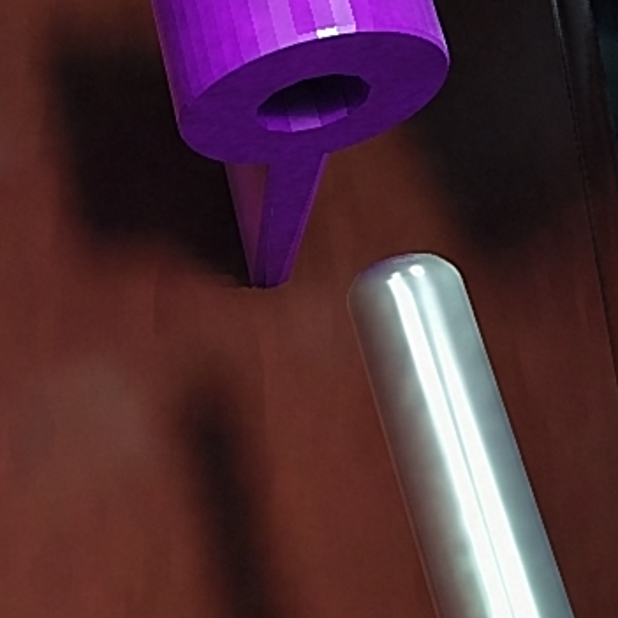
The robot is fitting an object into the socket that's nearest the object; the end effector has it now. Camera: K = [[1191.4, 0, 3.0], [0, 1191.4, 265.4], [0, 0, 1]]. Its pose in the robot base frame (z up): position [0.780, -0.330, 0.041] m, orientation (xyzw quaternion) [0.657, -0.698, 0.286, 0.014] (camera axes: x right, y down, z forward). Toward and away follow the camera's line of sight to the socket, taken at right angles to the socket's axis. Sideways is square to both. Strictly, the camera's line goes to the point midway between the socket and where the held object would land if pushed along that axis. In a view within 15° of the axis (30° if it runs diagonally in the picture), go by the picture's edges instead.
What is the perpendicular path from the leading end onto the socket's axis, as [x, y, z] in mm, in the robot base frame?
[0.0, 0.8, -3.9]
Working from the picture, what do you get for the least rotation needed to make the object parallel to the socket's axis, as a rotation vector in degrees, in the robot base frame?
[0, -2, -1]
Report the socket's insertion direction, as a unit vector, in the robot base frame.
[1.00, 0.00, 0.00]
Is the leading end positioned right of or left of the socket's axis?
Right
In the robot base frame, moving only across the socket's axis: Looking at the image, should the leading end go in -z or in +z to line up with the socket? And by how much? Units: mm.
-z, 3.9 mm
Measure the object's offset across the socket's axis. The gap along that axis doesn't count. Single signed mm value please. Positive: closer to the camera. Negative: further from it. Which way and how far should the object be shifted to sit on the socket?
-2.2
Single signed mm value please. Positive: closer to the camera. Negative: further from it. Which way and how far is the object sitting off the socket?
2.2
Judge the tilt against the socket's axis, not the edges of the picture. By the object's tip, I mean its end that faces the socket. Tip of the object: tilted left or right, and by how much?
Left by 1.7°
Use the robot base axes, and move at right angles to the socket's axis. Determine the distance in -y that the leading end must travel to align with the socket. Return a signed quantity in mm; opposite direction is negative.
-0.8
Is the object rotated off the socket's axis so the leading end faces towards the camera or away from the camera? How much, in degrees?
Away, 0.8°
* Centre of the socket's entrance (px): [312, 104]
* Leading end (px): [394, 265]
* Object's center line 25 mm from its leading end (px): [481, 544]
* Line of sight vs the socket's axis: 64.7°
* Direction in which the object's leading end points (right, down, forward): [-0.16, -0.91, 0.38]
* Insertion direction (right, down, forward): [-0.14, -0.92, 0.36]
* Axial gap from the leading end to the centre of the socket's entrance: 18.6 mm
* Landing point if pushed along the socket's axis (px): [344, 84]
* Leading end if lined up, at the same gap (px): [358, 281]
